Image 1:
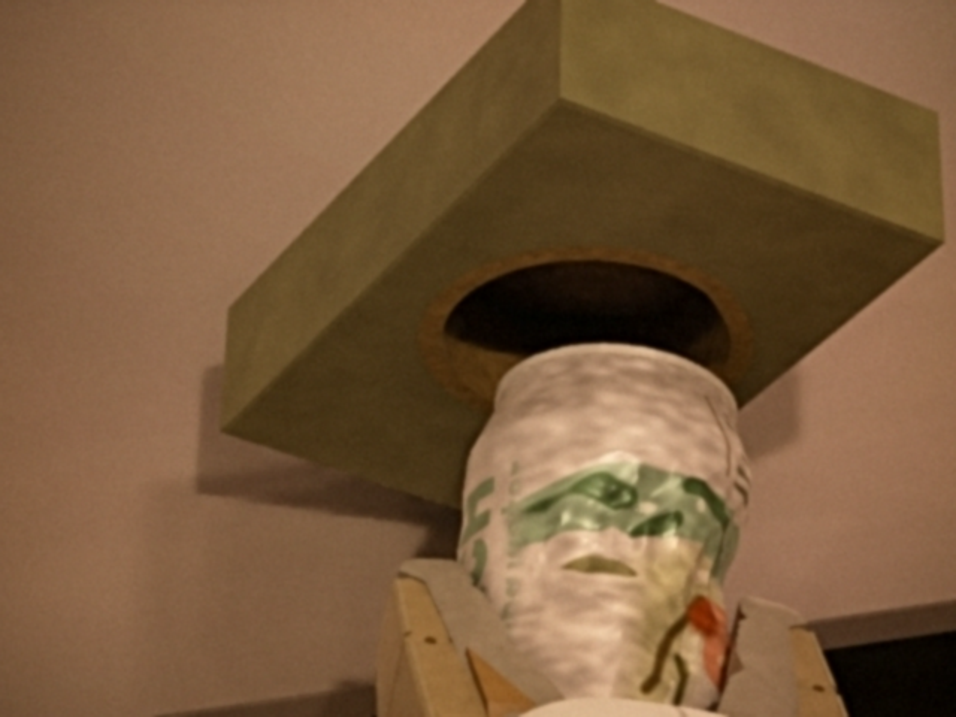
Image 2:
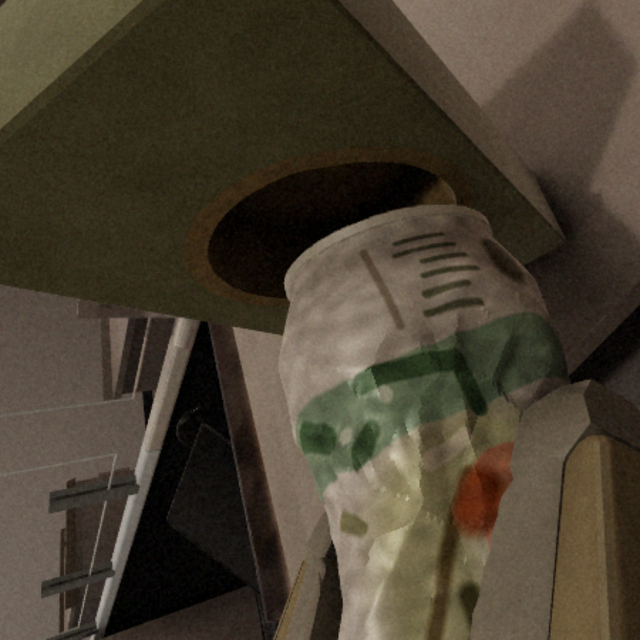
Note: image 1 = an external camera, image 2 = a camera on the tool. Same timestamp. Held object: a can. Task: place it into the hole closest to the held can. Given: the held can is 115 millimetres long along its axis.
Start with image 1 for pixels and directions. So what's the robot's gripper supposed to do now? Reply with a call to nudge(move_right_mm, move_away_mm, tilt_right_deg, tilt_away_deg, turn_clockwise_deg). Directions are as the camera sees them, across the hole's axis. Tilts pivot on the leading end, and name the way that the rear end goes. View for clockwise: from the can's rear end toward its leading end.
nudge(-6.5, -9.1, 4, -3, 0)
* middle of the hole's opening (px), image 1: [587, 343]
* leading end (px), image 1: [616, 404]
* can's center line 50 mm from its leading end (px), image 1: [601, 601]
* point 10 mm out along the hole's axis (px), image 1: [587, 380]
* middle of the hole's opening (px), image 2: [341, 239]
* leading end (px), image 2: [390, 259]
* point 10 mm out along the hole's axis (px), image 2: [349, 271]
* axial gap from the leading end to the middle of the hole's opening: 10.5 mm
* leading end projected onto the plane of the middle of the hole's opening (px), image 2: [380, 226]
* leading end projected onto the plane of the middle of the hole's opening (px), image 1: [616, 365]
